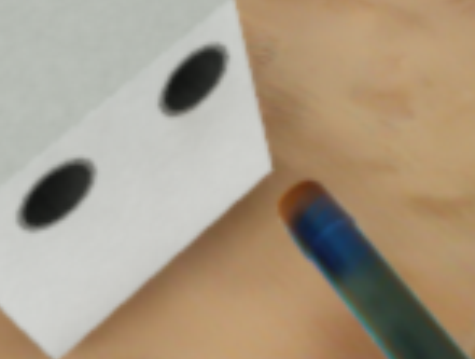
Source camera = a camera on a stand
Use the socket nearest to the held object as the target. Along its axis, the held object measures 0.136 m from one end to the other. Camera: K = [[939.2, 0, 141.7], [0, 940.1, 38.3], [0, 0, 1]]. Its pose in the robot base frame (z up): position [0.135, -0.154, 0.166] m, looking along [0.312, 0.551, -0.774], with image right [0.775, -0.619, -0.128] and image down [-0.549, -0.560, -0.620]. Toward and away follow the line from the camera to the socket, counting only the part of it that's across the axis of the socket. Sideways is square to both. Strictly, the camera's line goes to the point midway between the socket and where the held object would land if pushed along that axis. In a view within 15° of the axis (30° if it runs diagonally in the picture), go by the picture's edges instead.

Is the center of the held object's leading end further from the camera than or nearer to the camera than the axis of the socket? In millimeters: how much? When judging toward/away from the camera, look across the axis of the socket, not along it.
Further, 7 mm
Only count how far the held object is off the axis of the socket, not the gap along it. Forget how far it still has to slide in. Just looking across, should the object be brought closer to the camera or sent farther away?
closer
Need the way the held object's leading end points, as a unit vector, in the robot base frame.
[0.15, 0.99, -0.03]
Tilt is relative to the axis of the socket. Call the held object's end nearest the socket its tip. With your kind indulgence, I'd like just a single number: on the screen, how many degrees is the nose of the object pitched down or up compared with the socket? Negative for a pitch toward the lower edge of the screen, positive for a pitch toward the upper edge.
+7°
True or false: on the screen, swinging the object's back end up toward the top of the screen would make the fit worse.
False
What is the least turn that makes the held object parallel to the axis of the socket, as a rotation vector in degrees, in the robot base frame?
[2, 0, 9]
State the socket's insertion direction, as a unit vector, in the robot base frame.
[0.00, 1.00, 0.00]
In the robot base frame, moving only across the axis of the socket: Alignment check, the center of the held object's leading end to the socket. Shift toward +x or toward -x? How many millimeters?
0 mm
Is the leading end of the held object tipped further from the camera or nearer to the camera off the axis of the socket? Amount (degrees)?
Further, 5°
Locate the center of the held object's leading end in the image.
(294, 193)
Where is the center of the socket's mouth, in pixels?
(194, 80)
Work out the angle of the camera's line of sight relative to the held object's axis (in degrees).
65°
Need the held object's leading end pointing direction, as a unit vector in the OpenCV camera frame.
[-0.49, -0.62, 0.61]
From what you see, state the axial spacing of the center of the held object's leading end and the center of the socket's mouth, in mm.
21 mm
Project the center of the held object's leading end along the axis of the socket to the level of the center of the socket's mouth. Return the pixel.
(198, 105)
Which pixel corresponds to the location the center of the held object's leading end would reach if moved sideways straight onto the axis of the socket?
(293, 169)
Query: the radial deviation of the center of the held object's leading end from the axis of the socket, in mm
7 mm
